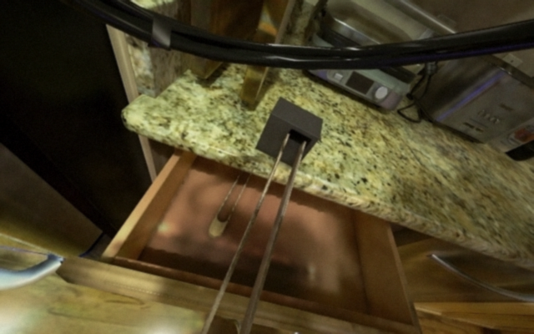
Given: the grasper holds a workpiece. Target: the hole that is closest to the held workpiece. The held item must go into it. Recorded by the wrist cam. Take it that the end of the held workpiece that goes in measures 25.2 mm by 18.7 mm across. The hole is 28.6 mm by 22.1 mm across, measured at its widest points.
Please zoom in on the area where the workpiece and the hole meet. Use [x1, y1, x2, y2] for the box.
[250, 110, 350, 210]
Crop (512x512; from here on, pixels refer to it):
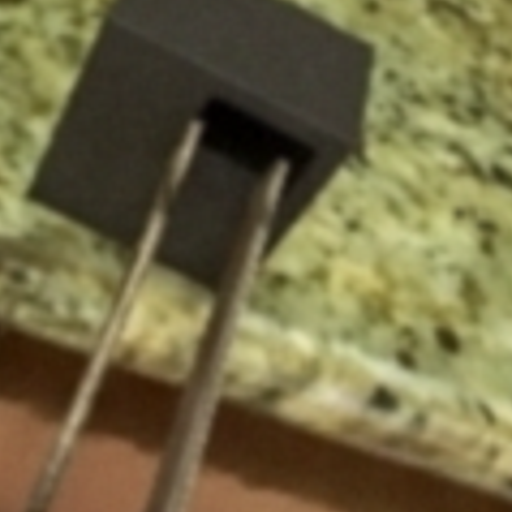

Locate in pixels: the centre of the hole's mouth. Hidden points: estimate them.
[243, 155]

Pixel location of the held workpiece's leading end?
[227, 164]

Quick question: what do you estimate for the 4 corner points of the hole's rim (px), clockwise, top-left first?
[211, 94], [319, 151], [272, 211], [172, 159]

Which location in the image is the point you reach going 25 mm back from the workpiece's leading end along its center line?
[202, 231]

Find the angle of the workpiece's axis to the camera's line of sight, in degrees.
38.7

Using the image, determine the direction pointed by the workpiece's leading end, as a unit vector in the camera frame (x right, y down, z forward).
[0.32, -0.69, 0.65]

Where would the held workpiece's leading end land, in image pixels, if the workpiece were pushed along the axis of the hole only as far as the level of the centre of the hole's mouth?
[228, 159]

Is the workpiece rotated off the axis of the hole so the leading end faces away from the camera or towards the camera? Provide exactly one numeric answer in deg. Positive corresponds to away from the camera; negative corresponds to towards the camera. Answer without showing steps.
-0.5

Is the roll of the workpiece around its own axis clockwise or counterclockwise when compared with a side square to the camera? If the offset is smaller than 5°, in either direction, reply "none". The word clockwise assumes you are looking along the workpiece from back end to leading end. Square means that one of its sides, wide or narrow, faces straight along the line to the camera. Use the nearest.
clockwise

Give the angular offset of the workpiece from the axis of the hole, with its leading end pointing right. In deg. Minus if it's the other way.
1.2

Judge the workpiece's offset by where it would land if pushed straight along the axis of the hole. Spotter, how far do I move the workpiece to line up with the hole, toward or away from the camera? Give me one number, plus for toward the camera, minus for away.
+2.3 mm

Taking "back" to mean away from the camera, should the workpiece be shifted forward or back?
forward
